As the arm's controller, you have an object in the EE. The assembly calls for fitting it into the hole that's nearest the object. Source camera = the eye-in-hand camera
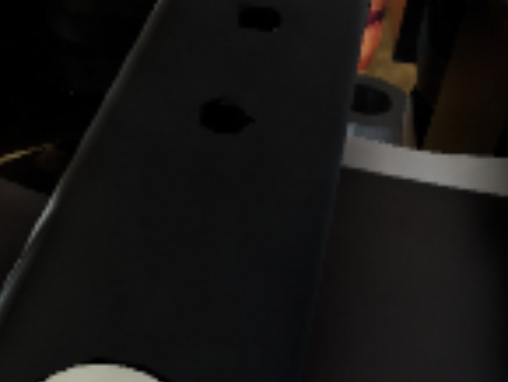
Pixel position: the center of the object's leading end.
(348, 59)

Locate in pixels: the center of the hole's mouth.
(364, 99)

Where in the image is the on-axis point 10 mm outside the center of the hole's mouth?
(377, 44)

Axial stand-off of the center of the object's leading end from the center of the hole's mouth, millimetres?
8.2 mm

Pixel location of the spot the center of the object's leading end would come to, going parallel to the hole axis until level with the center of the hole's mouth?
(337, 105)

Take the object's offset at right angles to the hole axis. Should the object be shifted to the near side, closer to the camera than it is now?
No

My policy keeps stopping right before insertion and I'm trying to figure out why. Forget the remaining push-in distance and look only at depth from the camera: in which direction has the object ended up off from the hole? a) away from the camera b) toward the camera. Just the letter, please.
b

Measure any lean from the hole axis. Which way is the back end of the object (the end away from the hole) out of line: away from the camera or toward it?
Toward it
